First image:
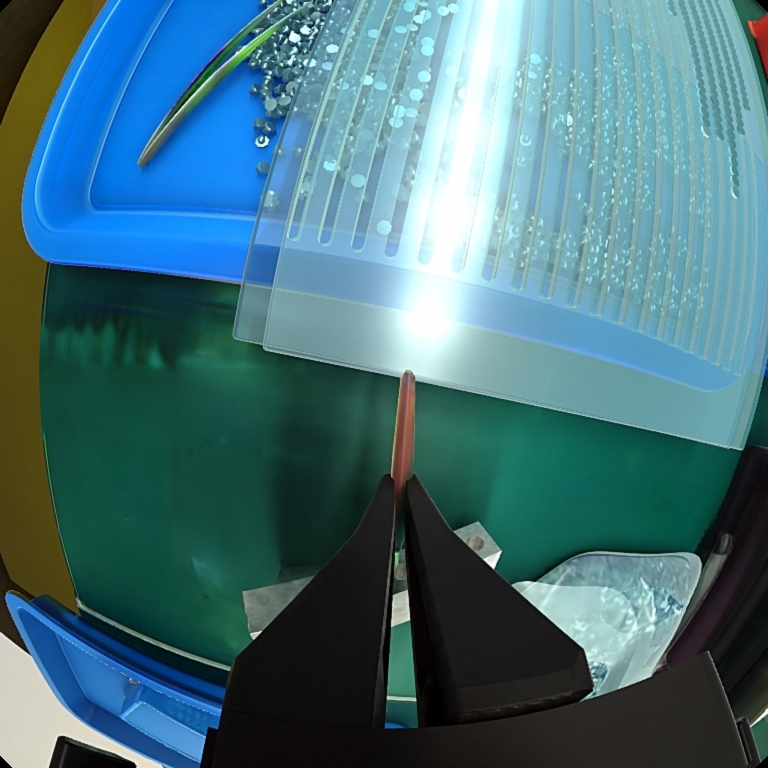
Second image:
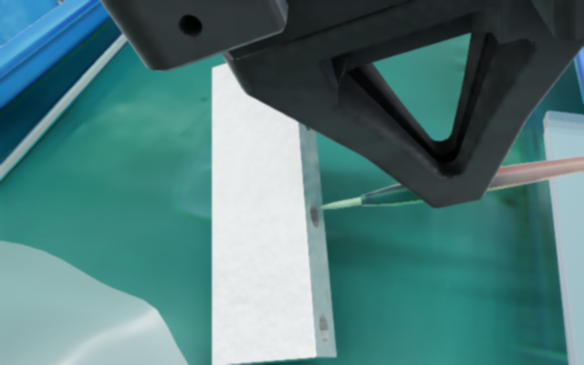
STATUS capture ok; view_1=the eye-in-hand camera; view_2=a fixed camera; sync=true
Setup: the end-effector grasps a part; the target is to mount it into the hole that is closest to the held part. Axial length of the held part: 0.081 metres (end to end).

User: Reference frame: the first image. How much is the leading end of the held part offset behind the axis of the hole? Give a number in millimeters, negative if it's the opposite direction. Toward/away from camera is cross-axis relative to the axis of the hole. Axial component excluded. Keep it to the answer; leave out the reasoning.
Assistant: -0.5
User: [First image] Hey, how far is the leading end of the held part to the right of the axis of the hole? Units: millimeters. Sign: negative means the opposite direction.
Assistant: -2.4
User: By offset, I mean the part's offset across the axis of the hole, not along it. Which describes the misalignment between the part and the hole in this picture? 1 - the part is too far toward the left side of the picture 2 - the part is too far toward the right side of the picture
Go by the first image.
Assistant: 1
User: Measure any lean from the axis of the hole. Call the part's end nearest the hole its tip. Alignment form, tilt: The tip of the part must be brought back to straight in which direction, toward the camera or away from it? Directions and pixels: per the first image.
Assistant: The tip must be brought back 2° away from the camera.
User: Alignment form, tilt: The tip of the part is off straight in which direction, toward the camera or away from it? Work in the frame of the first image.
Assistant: The tip is off straight by 2° toward the camera.
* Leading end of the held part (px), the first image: (394, 569)
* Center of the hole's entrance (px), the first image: (401, 571)
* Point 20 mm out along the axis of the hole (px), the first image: (404, 541)
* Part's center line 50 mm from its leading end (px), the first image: (402, 471)
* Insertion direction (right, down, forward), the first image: [-0.02, 0.87, 0.49]
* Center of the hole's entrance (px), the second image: (314, 215)
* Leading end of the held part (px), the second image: (321, 207)
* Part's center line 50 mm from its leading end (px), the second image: (491, 179)
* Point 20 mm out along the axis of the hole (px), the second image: (377, 203)
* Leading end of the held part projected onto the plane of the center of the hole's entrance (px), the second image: (314, 208)
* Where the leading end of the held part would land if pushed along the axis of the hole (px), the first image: (394, 572)
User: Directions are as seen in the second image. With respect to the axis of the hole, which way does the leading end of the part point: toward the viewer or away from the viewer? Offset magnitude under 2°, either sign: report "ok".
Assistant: ok
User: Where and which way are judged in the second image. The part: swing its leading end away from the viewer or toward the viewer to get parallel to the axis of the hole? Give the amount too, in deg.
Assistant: Away, 1°
